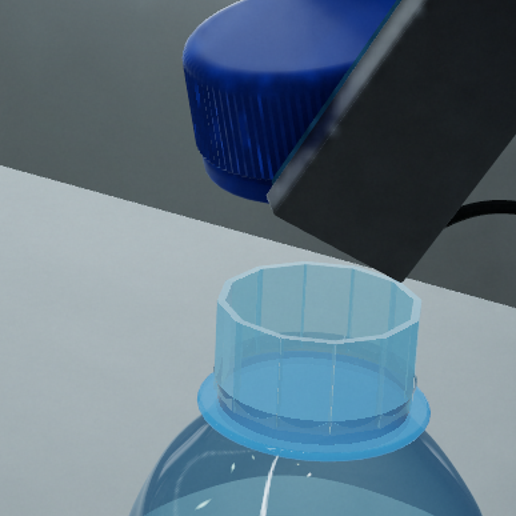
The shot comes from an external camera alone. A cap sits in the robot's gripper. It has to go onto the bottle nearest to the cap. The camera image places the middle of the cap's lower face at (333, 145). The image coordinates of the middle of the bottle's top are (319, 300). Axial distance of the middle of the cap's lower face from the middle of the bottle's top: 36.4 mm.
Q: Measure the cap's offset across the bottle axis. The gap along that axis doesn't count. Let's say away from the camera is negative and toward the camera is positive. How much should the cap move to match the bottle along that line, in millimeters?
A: -24 mm
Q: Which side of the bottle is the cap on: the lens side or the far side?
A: the lens side
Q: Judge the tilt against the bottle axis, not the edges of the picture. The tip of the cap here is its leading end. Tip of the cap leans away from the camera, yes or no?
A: Yes
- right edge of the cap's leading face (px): (467, 129)
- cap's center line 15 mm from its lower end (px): (320, 56)
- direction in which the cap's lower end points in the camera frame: [0.20, 0.88, 0.44]
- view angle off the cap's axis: 65°
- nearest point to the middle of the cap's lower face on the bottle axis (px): (331, 101)
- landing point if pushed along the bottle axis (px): (320, 358)
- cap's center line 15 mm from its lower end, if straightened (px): (339, 51)
